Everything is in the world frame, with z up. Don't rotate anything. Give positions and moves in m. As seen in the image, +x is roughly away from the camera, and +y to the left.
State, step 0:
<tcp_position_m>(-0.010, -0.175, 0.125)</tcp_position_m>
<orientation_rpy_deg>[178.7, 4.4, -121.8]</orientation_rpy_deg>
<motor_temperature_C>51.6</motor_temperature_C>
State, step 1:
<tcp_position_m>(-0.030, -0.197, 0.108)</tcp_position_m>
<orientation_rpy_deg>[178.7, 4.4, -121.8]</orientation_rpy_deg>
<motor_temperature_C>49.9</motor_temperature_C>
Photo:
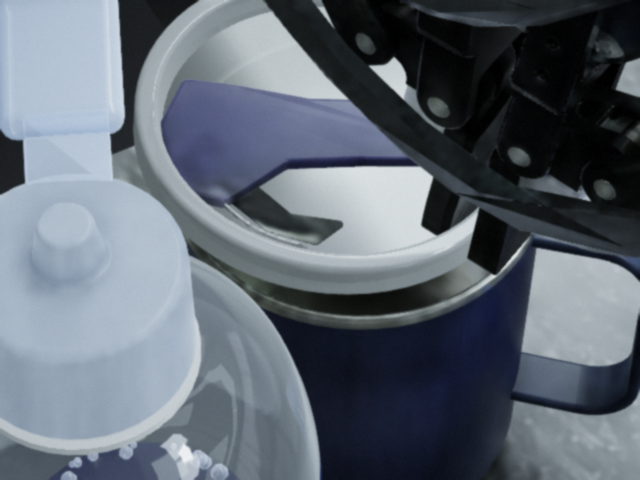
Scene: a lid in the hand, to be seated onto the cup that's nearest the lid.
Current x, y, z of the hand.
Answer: (-0.030, -0.197, 0.108)

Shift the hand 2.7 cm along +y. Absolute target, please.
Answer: (-0.030, -0.170, 0.108)

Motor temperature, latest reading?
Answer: 49.9 C

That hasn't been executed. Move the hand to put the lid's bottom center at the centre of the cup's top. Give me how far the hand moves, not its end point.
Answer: (0.001, -0.006, -0.012)

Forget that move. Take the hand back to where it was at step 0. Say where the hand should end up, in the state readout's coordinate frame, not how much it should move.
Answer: (-0.010, -0.175, 0.125)
